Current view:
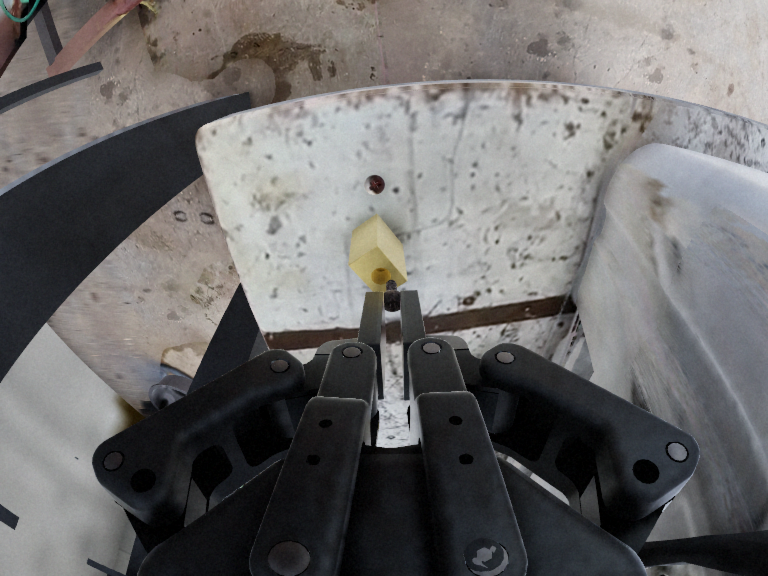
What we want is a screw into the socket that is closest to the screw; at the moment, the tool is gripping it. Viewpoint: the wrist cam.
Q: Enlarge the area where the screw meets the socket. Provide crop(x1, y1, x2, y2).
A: crop(330, 230, 430, 330)
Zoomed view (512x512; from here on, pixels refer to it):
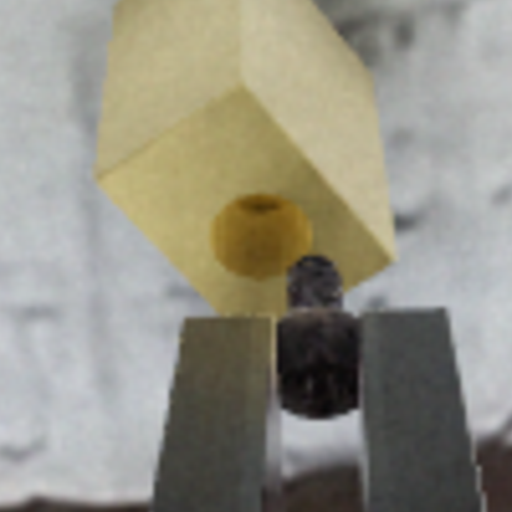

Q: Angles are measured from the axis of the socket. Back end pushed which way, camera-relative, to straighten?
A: Away from the camera.

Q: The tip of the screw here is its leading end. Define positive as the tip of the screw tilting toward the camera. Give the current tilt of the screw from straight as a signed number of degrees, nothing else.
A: -3

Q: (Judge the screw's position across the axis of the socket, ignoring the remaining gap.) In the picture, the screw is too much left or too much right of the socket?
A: Too much right

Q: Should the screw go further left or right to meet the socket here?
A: left

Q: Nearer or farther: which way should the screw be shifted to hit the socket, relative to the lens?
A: Nearer

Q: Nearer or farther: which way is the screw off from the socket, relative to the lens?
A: Farther

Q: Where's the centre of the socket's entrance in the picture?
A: (260, 237)

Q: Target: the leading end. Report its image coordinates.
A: (311, 260)

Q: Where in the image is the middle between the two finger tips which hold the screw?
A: (322, 431)

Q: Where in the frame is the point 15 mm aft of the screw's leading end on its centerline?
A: (317, 366)

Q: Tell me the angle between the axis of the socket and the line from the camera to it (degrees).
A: 33°

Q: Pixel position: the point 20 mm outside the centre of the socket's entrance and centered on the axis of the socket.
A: (264, 392)

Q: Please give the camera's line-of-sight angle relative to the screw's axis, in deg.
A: 31°

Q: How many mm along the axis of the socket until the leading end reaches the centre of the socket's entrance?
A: 1.4 mm

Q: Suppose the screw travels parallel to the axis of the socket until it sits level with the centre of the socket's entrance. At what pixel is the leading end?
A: (310, 250)

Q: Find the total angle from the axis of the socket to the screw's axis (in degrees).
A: 3°
